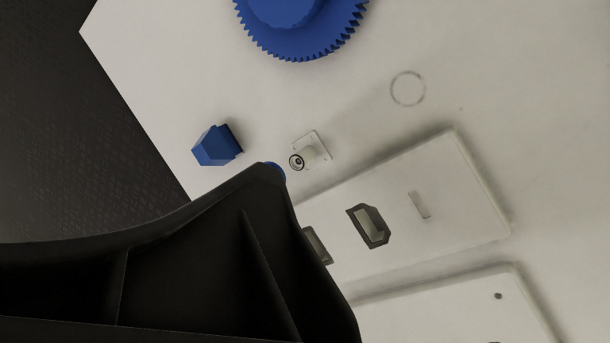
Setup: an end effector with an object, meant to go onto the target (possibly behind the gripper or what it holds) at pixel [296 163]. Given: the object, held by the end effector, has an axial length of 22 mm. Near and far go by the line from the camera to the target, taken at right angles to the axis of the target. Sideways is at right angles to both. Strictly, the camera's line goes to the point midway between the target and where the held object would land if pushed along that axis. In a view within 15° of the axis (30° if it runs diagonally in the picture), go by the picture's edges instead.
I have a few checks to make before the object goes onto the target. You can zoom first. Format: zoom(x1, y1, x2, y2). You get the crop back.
zoom(230, 110, 330, 210)
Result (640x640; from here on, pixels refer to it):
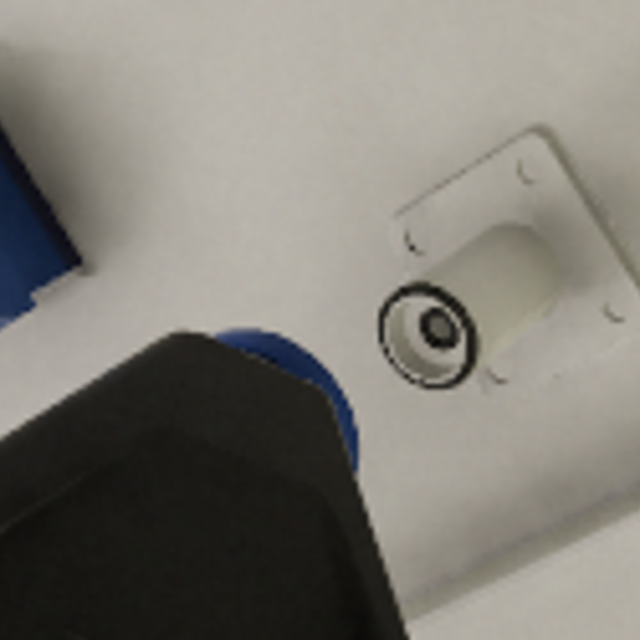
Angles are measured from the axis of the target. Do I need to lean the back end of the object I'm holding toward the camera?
No.
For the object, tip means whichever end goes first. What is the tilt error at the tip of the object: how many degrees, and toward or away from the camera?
5° away from the camera
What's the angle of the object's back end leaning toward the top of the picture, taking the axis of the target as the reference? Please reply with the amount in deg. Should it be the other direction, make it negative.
1
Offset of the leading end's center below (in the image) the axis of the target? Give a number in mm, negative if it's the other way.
-2
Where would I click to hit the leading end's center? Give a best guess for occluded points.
(264, 430)
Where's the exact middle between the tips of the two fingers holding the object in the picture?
(161, 434)
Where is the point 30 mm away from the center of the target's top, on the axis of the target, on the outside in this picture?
(201, 505)
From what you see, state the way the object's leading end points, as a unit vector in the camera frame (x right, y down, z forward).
[0.40, -0.31, 0.86]
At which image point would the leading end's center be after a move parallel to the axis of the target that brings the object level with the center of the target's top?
(413, 322)
